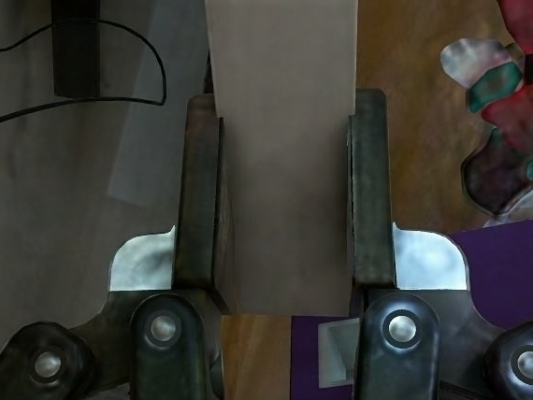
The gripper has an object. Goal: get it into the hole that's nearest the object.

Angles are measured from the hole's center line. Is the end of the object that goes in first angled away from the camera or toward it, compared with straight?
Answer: toward
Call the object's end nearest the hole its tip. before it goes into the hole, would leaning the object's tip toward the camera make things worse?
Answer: yes
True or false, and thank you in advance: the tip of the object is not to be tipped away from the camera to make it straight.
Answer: False
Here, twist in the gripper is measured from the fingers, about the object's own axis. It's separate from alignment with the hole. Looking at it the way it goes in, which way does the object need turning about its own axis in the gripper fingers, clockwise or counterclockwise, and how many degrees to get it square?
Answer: 2° counterclockwise
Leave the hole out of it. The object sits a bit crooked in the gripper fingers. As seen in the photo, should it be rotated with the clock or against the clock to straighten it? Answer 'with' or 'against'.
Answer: against
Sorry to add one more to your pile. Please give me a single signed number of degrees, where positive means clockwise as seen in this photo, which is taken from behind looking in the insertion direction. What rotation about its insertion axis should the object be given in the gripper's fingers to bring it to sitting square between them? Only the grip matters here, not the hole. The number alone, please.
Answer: -2
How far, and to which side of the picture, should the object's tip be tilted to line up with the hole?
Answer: 16° to the right
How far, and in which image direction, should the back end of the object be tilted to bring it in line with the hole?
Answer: 16° to the left
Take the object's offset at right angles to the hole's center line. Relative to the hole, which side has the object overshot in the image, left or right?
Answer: Left
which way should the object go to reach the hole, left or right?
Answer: right
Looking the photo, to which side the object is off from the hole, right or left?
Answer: Left
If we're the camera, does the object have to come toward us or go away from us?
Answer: toward us
